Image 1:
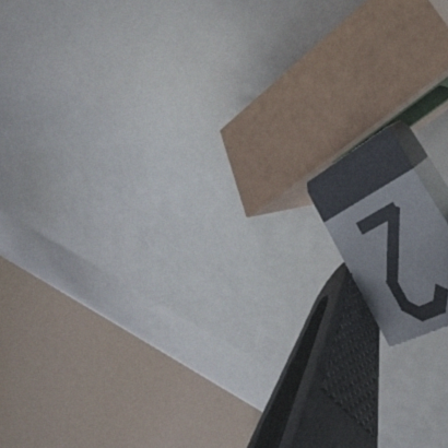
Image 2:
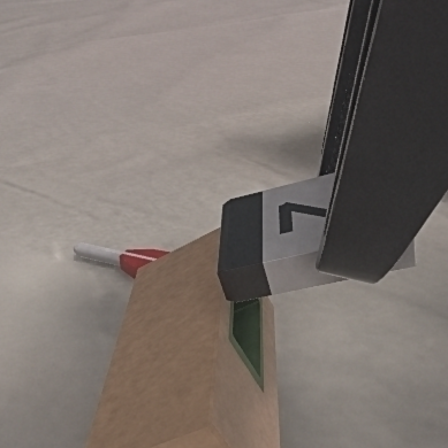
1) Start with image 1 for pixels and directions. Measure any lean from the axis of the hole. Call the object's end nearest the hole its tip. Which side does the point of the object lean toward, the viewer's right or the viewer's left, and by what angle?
The viewer's left, 4.0°
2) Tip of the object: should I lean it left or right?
Right.
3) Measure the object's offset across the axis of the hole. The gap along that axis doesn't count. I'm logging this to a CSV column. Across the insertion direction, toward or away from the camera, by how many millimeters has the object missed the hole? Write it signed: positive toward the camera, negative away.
15
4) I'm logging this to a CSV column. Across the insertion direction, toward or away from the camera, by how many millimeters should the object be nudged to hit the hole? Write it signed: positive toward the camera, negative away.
-15
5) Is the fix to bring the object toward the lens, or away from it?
Away from the lens, 15 mm.
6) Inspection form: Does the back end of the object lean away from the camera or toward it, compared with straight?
The back end leans 12.6° away from the camera.
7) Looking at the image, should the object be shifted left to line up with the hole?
No
